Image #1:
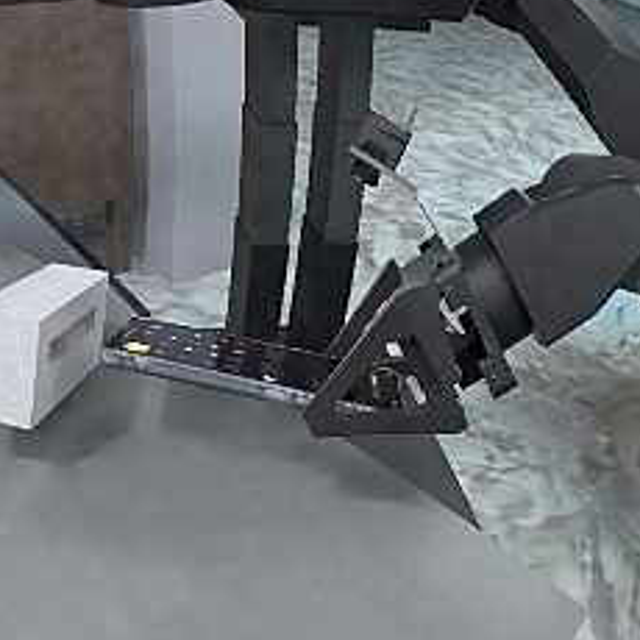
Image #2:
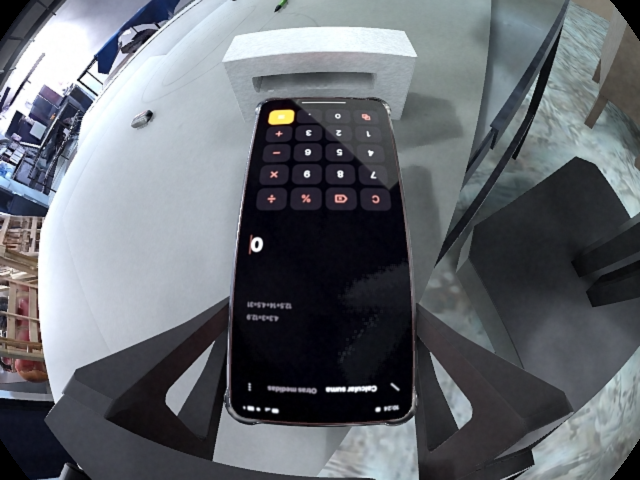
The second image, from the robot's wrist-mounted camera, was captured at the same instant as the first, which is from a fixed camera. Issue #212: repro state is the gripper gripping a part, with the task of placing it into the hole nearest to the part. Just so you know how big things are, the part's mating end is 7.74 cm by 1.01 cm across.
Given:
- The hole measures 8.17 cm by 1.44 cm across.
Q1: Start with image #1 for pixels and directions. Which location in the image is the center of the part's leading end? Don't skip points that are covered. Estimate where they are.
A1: x=115, y=337

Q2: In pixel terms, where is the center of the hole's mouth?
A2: x=73, y=334

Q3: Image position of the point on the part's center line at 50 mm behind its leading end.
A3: x=201, y=355

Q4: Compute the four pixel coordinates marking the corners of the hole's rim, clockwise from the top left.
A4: x=49, y=342, x=96, y=305, x=94, y=328, x=47, y=368

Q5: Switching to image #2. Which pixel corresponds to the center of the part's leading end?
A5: x=323, y=100

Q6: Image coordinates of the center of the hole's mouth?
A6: x=314, y=80

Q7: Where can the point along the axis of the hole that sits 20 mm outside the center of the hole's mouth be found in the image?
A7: x=313, y=99

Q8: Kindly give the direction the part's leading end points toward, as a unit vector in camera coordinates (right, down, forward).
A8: [0.01, -0.95, 0.33]

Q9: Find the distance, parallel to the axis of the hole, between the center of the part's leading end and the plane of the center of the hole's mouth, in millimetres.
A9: 22.7 mm

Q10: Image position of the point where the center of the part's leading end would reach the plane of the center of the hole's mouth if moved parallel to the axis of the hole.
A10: x=323, y=78

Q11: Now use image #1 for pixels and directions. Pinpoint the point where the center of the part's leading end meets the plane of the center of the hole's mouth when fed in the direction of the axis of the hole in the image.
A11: x=77, y=329

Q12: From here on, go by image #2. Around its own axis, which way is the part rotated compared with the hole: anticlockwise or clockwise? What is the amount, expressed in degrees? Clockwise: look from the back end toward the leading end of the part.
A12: clockwise, 1°

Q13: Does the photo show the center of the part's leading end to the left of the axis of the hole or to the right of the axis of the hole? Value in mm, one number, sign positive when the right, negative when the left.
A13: 5.5

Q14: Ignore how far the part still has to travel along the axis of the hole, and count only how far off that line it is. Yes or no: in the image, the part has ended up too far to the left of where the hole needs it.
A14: No
